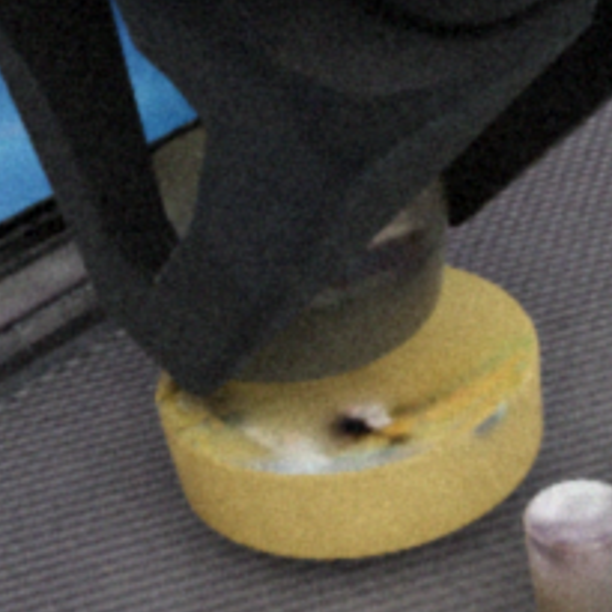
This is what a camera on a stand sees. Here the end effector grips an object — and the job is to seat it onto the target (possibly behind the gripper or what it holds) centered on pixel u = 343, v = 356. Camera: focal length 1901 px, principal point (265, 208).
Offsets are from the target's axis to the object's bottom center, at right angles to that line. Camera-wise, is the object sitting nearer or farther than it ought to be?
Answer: farther
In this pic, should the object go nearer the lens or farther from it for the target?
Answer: Nearer
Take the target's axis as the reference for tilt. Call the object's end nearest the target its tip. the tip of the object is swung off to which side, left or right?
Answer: left
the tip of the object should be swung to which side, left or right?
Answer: right
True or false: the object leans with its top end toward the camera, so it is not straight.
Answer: True
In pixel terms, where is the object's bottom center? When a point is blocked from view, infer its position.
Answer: (287, 280)
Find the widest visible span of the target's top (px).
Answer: 389 px
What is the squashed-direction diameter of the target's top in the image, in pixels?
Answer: 210 px
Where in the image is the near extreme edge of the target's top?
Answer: (367, 470)
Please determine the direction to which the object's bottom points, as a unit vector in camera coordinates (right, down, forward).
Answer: [0.09, 0.80, 0.59]
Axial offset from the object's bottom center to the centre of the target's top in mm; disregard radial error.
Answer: 9 mm
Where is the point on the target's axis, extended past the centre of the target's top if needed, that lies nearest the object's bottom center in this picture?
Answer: (329, 277)
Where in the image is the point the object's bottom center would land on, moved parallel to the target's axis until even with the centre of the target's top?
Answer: (302, 358)
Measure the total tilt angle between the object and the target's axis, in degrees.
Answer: 9.2°
